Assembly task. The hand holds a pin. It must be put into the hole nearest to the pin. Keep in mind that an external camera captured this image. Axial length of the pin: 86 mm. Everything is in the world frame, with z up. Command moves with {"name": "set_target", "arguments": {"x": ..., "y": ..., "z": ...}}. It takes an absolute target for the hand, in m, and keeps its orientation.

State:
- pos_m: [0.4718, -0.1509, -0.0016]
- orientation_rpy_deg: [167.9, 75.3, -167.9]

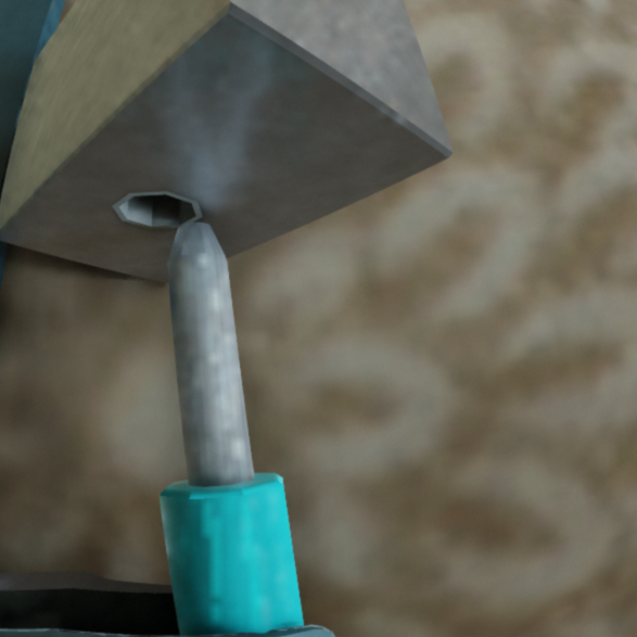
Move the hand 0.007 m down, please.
{"name": "set_target", "arguments": {"x": 0.4718, "y": -0.1509, "z": -0.0086}}
